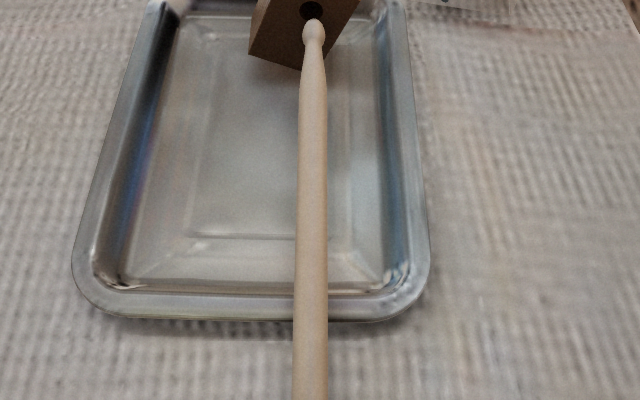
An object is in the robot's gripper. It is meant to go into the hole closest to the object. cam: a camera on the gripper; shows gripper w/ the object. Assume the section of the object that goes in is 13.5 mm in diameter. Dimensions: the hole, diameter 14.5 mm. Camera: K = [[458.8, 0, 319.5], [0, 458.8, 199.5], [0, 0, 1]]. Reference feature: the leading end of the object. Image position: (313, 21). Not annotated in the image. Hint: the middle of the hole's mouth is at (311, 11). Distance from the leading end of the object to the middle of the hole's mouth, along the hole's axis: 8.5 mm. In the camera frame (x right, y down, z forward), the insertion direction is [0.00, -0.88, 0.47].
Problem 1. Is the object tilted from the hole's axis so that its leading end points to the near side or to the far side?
Near side

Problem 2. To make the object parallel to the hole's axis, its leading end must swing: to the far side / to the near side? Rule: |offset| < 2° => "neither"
Far side

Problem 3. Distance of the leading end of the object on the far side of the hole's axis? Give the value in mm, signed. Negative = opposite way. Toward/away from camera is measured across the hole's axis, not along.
0.3
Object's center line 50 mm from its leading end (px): (313, 90)
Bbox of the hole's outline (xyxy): [299, 1, 323, 21]
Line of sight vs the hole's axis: 39.3°
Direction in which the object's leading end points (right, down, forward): [0.00, -0.92, 0.39]
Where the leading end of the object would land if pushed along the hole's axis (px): (313, 11)
